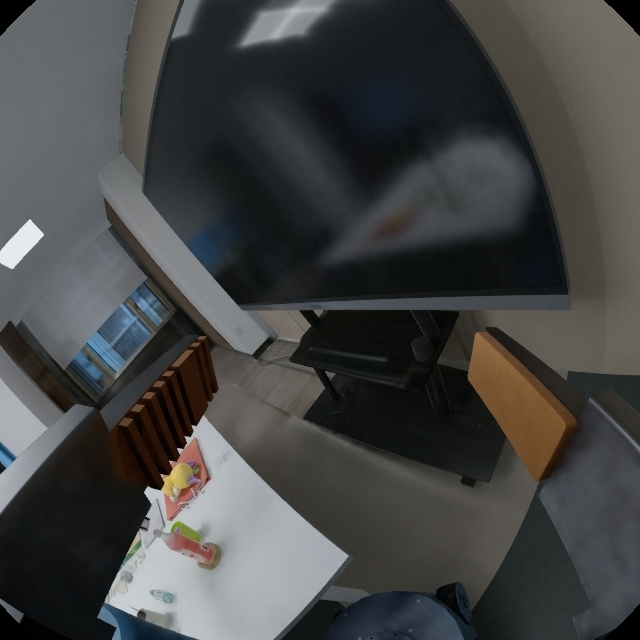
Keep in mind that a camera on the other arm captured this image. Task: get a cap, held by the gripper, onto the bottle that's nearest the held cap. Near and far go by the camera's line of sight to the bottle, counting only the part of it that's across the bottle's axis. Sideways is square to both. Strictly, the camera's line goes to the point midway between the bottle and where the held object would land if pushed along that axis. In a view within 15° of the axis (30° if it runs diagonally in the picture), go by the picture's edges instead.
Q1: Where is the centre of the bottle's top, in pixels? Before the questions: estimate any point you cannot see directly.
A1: [154, 531]

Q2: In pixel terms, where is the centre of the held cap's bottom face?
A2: [147, 525]

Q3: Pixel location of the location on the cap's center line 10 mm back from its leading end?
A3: [144, 523]

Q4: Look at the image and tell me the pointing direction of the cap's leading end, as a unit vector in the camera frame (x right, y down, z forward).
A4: [0.62, 0.65, 0.44]

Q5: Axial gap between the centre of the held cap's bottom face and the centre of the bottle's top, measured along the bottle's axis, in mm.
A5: Can't tell exactly from this far: roughly 6 to 105 mm. A closer look would help.

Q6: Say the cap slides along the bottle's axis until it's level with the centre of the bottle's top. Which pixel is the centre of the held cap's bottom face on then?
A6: [156, 529]

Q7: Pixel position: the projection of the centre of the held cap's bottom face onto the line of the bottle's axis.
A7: [146, 527]

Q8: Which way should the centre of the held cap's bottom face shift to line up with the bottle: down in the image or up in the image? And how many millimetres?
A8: Can't tell exactly from this view: somewhere between 3.0 mm up and 11.0 mm down. A closer look or another angle would help.

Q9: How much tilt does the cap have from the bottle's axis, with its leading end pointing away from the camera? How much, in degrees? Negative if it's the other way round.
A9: -2
